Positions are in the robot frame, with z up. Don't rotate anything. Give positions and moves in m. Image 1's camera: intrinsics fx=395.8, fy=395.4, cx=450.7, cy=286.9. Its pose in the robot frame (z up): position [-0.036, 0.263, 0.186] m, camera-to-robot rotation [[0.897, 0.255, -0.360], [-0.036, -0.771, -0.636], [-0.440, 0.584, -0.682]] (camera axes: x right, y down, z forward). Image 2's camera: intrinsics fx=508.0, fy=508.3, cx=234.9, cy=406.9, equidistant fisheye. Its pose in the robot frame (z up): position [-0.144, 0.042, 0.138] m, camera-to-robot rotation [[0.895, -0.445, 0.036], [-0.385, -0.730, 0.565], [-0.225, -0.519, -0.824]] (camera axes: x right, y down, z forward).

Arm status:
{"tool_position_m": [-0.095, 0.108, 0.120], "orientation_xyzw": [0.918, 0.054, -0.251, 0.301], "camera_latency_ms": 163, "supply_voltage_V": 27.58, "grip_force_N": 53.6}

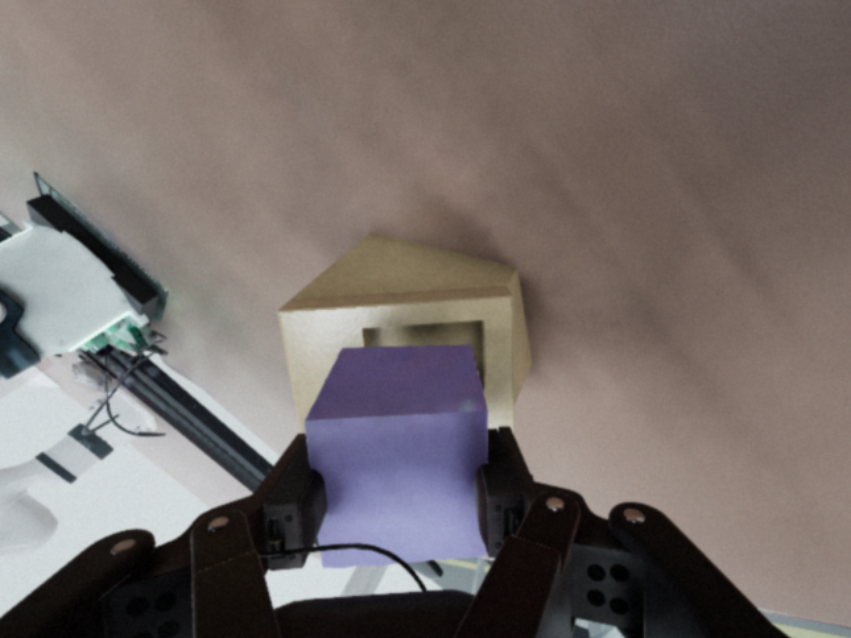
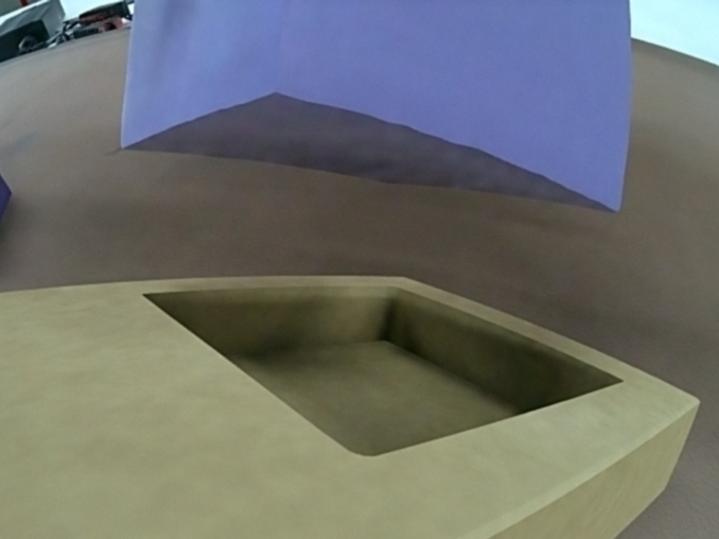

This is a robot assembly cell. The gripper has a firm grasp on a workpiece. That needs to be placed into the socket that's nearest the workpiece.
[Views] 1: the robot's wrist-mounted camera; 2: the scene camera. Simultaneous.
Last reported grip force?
53.6 N
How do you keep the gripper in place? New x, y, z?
[-0.095, 0.108, 0.120]
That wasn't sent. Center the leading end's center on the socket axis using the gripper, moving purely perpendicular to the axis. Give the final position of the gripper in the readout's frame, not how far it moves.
[-0.087, 0.106, 0.117]
